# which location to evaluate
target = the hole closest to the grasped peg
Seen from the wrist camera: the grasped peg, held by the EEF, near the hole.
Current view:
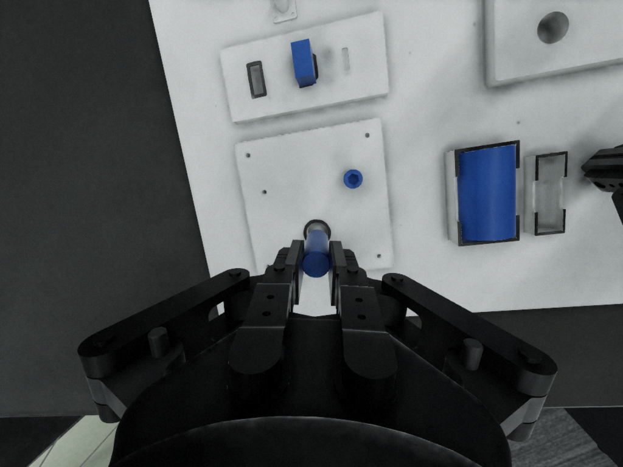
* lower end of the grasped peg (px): [317, 239]
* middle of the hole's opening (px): [317, 233]
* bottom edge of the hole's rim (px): [317, 243]
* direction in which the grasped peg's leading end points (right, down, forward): [0.04, -0.25, 0.97]
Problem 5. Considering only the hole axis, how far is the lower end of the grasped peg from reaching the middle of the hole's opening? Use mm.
Unclear from nearly end-on: about 7 to 29 mm. A side view would help.
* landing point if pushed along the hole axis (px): [319, 236]
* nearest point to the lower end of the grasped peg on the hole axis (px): [315, 236]
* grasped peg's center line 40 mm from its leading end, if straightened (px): [309, 255]
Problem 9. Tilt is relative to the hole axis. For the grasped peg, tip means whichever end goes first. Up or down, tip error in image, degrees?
Up 3°
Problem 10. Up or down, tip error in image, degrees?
Up 3°
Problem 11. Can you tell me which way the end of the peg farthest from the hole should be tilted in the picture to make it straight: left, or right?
Left
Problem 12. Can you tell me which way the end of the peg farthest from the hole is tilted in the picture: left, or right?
Right
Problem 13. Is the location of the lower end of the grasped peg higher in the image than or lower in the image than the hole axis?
lower
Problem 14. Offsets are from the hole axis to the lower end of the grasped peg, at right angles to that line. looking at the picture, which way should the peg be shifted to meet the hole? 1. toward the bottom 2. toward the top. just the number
2
